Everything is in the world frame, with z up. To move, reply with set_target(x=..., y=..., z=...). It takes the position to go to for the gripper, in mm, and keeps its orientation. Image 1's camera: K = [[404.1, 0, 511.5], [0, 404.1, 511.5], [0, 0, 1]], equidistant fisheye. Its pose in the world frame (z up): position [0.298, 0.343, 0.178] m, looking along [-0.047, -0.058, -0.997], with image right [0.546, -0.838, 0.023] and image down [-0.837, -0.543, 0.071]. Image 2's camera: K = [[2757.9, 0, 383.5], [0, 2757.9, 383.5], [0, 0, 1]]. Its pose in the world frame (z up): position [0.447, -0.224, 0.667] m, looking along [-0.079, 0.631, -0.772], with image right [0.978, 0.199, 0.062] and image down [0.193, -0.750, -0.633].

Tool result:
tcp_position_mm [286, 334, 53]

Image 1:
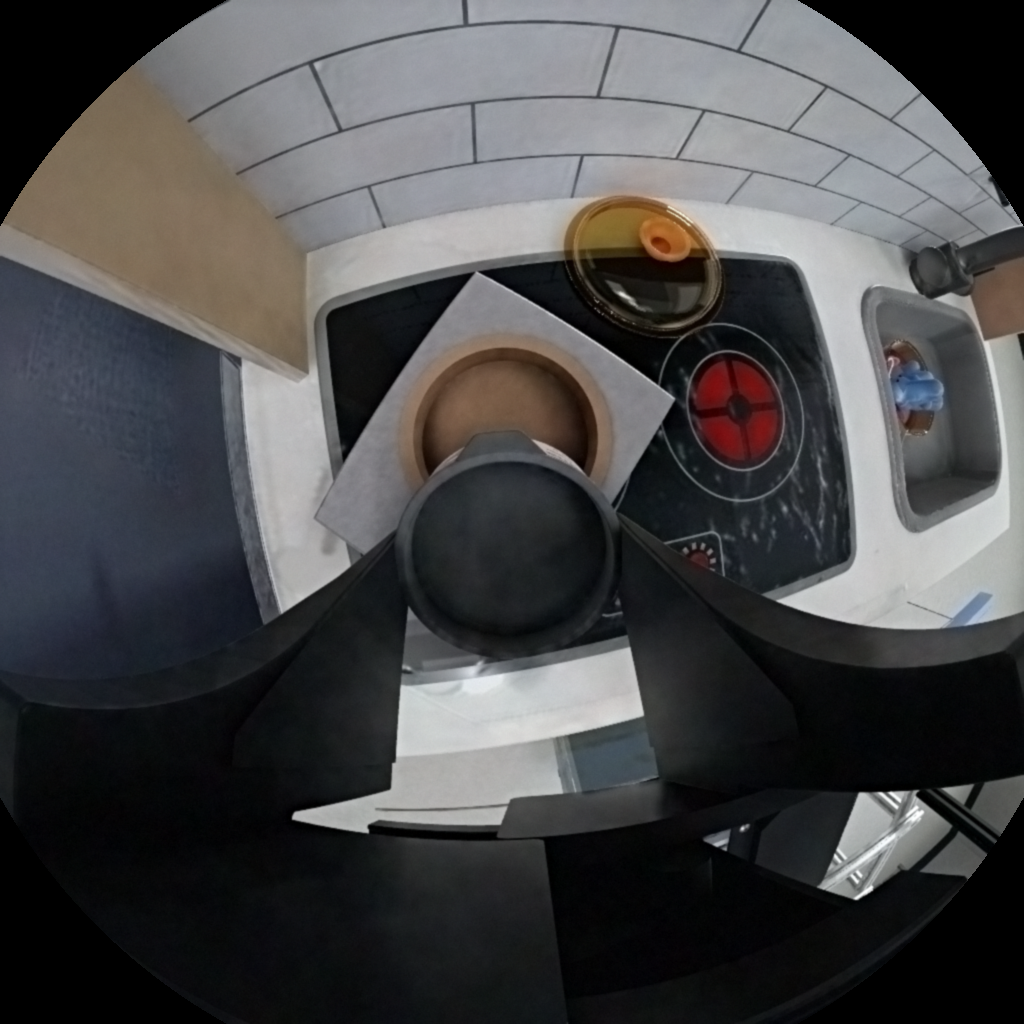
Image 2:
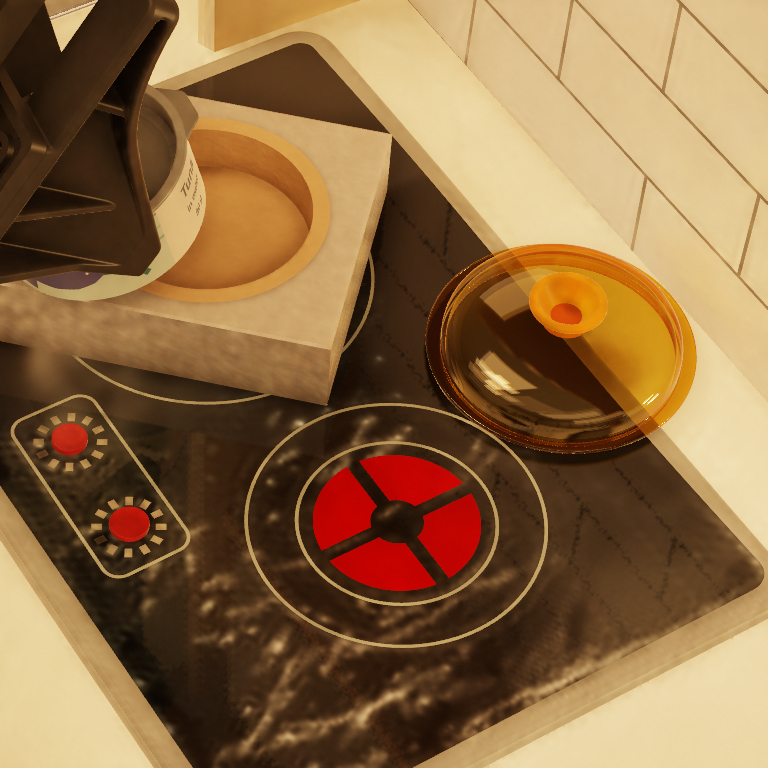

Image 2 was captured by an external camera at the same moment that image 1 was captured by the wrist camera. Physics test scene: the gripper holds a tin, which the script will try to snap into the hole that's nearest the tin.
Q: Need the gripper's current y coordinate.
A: 334
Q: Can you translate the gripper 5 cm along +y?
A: set_target(x=286, y=384, z=53)
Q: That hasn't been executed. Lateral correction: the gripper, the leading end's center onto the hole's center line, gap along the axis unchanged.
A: set_target(x=313, y=353, z=53)
